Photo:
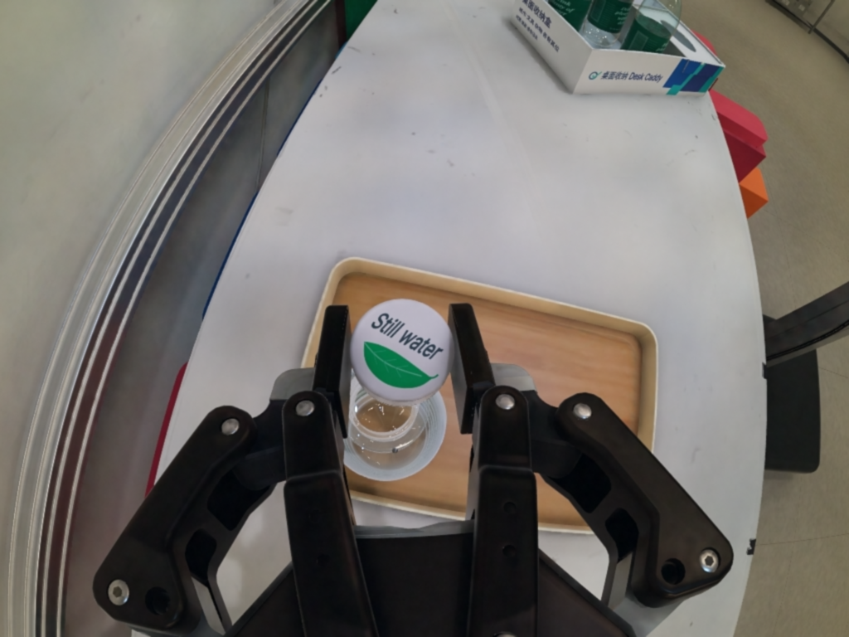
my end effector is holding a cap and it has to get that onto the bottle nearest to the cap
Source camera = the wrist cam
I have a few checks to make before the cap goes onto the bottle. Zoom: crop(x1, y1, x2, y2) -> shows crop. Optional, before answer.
crop(290, 200, 510, 420)
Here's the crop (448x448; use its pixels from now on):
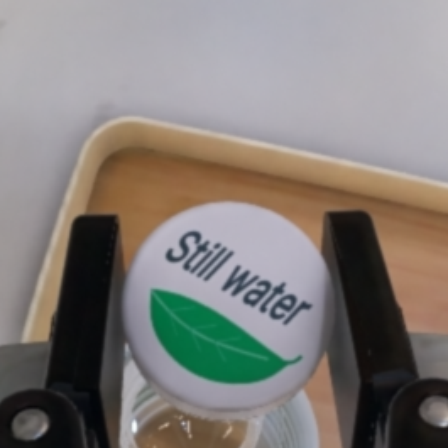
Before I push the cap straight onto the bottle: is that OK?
Not yet. Tilt the cap's top 4° up in the image, pivoting on its leading end. Move the cap 6.3 mm left and 13.8 mm down in the image. Then slide it straight on.
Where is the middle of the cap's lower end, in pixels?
(226, 321)
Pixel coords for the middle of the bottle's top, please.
(187, 409)
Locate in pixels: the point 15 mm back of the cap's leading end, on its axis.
(228, 303)
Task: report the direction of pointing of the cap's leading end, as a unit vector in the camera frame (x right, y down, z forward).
[-0.07, 0.27, 0.96]
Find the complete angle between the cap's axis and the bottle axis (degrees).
4°
